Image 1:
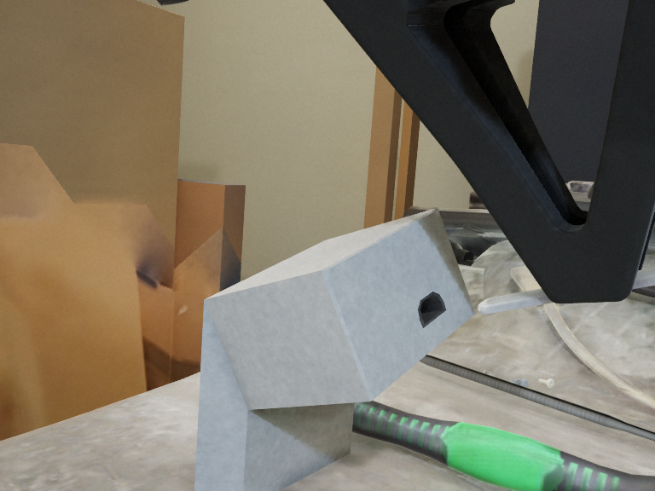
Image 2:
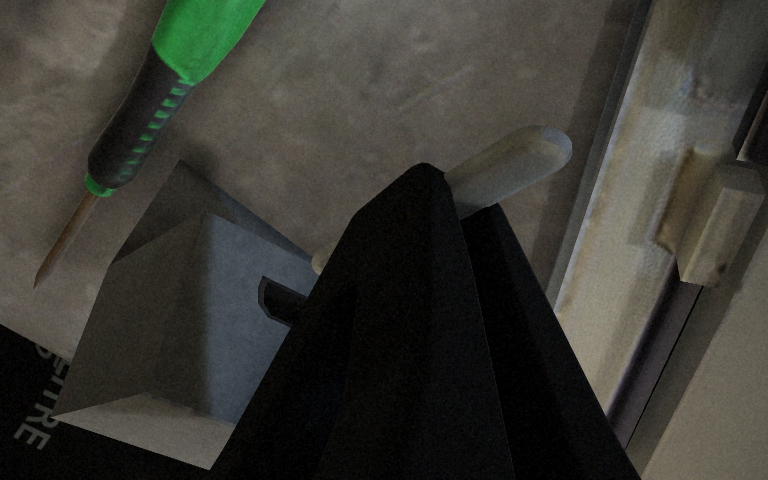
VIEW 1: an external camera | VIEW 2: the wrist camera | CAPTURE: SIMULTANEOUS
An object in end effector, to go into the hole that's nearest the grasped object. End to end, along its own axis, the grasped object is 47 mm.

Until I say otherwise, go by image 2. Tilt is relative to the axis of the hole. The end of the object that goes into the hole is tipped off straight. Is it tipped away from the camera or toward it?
away
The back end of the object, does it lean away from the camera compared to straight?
No
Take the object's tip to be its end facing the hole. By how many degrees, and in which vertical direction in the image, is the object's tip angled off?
5° down
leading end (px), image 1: (478, 306)
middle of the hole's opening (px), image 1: (430, 307)
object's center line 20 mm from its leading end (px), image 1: (570, 290)
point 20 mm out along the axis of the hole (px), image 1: (511, 293)
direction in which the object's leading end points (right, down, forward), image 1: [-0.78, 0.21, 0.58]
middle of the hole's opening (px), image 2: (288, 306)
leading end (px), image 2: (322, 274)
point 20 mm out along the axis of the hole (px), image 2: (369, 278)
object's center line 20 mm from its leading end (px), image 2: (402, 229)
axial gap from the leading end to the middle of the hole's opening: 10.6 mm
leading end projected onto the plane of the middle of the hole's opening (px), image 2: (282, 289)
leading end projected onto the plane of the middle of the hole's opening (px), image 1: (437, 313)
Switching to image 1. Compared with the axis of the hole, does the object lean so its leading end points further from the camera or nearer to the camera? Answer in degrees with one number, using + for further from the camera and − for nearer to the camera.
-6
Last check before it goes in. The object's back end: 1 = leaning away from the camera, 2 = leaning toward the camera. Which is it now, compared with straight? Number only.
1
